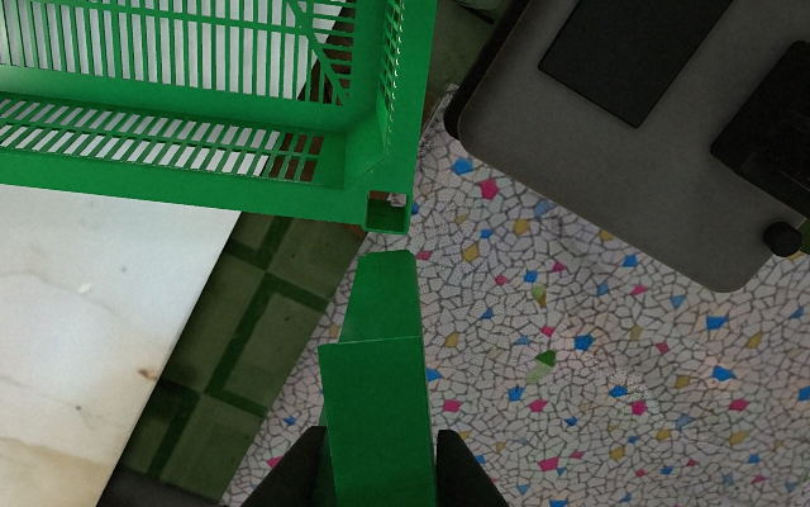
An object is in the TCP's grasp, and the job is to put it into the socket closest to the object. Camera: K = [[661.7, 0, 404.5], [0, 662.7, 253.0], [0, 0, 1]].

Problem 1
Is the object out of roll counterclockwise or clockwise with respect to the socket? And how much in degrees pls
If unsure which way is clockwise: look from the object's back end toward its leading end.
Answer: Counterclockwise, 12.1°

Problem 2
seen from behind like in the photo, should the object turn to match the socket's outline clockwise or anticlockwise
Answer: clockwise

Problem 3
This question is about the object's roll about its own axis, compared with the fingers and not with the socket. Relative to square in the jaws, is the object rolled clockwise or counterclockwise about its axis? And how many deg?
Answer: Counterclockwise, 6.6°

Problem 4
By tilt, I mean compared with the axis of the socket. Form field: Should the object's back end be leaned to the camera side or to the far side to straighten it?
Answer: The back end should be leaned 12.5° to the far side.

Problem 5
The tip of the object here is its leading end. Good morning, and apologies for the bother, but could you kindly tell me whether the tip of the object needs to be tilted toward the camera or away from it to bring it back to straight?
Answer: Toward

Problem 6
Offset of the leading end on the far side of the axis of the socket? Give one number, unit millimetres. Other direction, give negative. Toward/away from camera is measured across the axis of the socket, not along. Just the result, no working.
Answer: 10.9

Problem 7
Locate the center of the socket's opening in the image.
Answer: x=386, y=211

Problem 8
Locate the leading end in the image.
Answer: x=390, y=271

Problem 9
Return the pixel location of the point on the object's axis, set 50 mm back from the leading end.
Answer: x=388, y=318

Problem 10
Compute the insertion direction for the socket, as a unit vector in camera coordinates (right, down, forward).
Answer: [0.01, -0.44, 0.90]

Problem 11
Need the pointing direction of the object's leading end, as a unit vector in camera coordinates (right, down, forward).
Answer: [-0.01, -0.24, 0.97]

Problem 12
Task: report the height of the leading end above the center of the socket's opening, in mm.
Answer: 29.2 mm

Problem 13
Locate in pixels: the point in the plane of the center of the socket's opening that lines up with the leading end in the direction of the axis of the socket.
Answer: x=392, y=237

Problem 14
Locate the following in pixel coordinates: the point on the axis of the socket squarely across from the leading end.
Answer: x=384, y=243
